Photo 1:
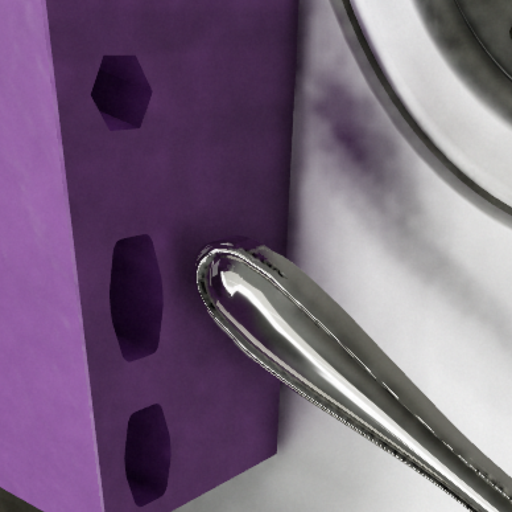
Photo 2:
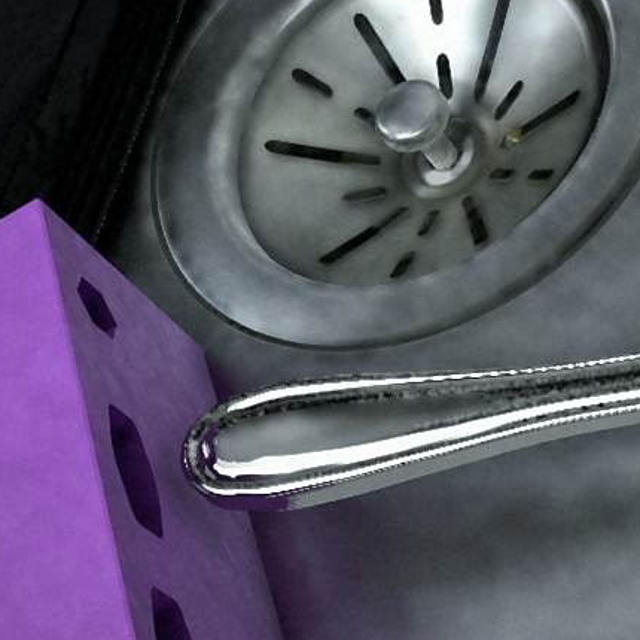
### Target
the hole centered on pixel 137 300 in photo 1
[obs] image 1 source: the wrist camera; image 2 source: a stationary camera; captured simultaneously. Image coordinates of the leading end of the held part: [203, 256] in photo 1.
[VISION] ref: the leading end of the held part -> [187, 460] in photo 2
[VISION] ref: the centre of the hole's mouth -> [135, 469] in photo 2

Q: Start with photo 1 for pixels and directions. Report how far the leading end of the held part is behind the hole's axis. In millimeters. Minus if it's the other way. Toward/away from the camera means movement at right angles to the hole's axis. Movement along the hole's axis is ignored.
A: 7.9
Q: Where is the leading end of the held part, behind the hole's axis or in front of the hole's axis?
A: Behind
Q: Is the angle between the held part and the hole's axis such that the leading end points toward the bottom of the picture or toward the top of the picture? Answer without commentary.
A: Up
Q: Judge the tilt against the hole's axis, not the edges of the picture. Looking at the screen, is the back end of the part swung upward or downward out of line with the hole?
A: downward
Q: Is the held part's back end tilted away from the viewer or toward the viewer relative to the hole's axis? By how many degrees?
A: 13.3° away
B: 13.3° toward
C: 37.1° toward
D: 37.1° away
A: A
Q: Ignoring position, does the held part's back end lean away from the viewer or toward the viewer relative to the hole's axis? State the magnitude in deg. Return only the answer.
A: 13.3° away
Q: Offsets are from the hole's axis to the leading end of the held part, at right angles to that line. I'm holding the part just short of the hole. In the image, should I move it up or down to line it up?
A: down
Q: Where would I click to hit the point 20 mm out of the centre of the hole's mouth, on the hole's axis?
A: [225, 342]
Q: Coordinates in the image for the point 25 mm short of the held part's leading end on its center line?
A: [309, 343]
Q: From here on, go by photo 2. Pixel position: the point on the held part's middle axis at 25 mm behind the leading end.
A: [331, 437]
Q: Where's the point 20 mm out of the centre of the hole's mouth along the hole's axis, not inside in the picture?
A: [247, 408]
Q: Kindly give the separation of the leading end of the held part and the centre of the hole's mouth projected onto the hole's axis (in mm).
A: 3.0
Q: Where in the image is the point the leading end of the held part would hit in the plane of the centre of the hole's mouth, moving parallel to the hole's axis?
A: [171, 469]
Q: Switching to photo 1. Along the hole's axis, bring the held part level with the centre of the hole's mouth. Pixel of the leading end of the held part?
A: [190, 250]
